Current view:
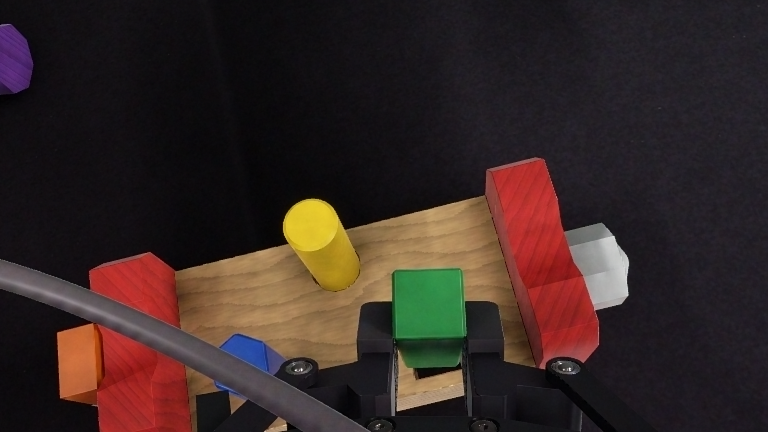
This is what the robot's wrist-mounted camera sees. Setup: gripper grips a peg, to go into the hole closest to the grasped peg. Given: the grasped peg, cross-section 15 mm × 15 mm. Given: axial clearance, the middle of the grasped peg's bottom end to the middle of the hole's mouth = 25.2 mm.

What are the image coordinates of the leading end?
(430, 340)
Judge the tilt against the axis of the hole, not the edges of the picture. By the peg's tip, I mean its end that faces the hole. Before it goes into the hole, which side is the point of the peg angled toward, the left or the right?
It's angled toward the left.
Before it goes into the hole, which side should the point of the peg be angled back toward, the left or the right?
It should be angled back toward the right.
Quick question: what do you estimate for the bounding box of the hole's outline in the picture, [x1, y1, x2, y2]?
[404, 319, 464, 380]
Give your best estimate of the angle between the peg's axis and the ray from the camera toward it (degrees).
8 deg
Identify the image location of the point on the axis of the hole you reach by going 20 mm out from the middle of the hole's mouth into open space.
(430, 336)
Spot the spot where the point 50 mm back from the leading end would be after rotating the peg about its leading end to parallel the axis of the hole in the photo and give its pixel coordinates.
(417, 294)
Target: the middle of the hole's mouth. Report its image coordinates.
(434, 349)
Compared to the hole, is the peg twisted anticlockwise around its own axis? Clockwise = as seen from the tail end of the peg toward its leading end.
no
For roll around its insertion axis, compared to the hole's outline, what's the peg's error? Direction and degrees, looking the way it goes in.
Clockwise 12°
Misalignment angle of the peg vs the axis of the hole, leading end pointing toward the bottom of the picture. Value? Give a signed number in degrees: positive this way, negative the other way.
-3
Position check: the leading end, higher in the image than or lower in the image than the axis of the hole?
lower
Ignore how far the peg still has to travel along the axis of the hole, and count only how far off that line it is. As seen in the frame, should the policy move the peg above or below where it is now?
Above
